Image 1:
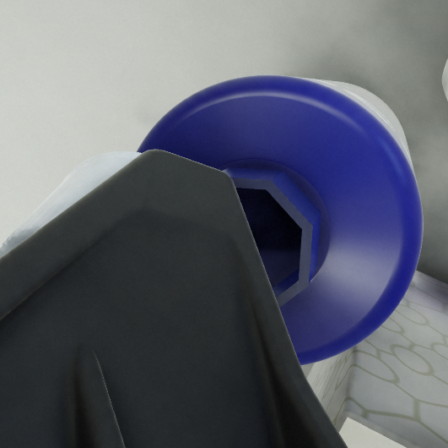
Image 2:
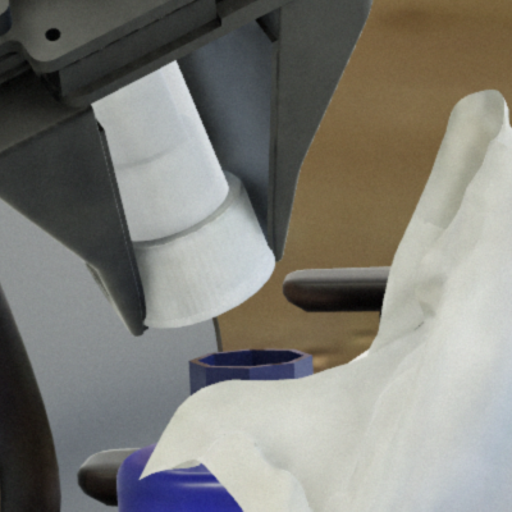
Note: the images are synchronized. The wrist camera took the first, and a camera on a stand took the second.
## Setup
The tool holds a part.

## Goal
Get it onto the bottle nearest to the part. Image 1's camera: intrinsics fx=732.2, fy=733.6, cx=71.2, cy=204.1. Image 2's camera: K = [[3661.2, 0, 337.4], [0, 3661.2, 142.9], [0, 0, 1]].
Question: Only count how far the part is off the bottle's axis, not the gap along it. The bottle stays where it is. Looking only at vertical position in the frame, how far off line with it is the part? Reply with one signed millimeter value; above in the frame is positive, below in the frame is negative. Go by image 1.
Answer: +2.7 mm
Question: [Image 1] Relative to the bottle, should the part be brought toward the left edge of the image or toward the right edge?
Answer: It should be brought toward the right edge.
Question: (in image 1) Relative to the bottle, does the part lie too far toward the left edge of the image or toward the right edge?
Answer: It lies too far toward the left edge.
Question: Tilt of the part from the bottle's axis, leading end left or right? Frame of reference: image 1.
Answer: right
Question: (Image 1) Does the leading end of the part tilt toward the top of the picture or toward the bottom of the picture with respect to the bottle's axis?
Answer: up
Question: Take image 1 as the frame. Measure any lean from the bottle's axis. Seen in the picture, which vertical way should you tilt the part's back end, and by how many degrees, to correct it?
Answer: Up, 24.1°
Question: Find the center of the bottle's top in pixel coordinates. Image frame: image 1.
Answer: [236, 248]
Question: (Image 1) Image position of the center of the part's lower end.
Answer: [147, 241]
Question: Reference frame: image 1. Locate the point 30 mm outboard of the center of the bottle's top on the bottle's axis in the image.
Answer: [183, 303]
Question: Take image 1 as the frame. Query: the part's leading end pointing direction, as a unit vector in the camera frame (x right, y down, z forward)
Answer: [0.50, -0.52, 0.69]
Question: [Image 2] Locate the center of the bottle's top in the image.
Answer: [250, 358]
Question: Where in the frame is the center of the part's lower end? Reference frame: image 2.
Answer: [203, 285]
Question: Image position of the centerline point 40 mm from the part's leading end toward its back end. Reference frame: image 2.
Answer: [124, 97]
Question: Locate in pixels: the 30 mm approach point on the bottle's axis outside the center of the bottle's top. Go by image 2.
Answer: [242, 192]
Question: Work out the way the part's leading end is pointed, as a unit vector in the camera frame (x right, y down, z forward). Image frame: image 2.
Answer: [0.33, 0.85, 0.41]
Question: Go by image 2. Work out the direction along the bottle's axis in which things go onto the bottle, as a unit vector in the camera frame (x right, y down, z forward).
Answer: [0.05, 0.99, 0.10]
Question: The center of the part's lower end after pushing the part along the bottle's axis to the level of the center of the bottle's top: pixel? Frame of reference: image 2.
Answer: [207, 355]
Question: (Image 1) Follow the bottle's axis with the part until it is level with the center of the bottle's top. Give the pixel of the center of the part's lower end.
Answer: [172, 225]
